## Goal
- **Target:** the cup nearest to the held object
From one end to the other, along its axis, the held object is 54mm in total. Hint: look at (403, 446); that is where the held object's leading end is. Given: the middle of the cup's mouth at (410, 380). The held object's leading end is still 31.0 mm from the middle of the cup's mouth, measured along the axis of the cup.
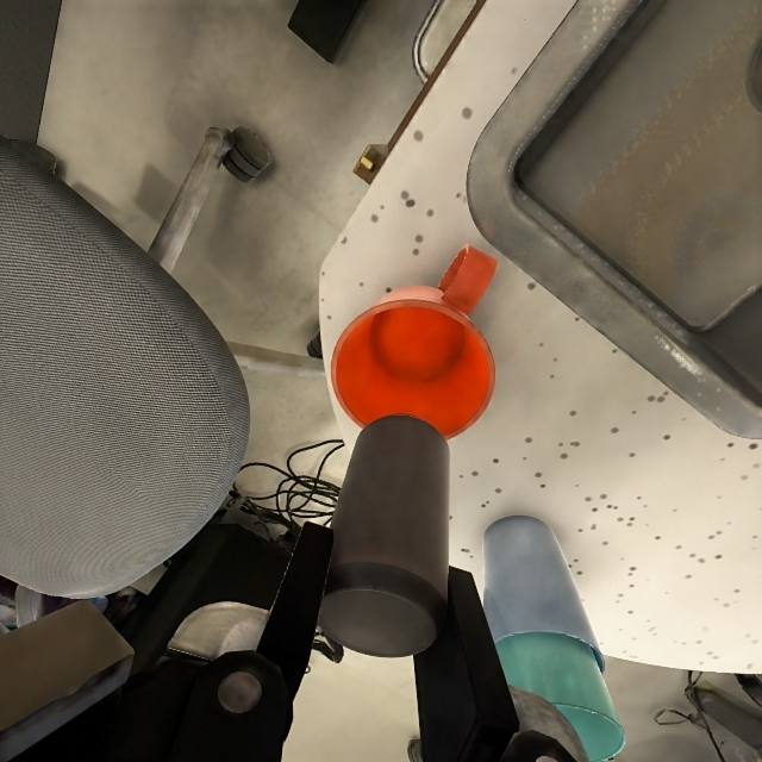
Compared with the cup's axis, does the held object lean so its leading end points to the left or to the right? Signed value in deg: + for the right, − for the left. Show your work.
Leading end at (403, 446)
50 mm back along its center line: (377, 605)
If it were straight, that would be at (382, 600)
The difference has a component of 3.9 px to the left
At about 5.06 px/mm, that's 3.9 / 5.06 = 0.8 mm
Its rear end leans asin(0.8 / 50) = 1° that way, so its leading end points to the right
=> +1
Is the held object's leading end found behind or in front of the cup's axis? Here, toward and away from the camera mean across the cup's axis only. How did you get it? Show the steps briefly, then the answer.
Leading end at (403, 446), cup at (410, 380)
Gap along the axis ≈ 31.0 mm
Pushed straight in, it lands at (410, 393)
Its miss has a component of 13.8 px away from the viewer
Scale that way ≈ 2.44 px/mm
Offset = 13.8 / 2.44 = 5.7 mm
=> Behind
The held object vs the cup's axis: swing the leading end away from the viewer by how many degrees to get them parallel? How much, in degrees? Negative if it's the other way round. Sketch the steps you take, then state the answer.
If it were straight, the held object would be seen about 37° from end-on
It's seen about 40° from end-on
Its rear end leans 40 - 37 = 3° away from the viewer, so its leading end points toward the viewer
=> +3
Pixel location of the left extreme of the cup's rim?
(336, 369)
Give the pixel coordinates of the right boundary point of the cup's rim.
(487, 390)
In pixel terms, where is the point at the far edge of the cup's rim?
(402, 441)
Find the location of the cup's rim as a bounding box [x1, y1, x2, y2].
[336, 307, 488, 441]
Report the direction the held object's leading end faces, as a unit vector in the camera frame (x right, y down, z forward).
[0.14, -0.51, 0.85]
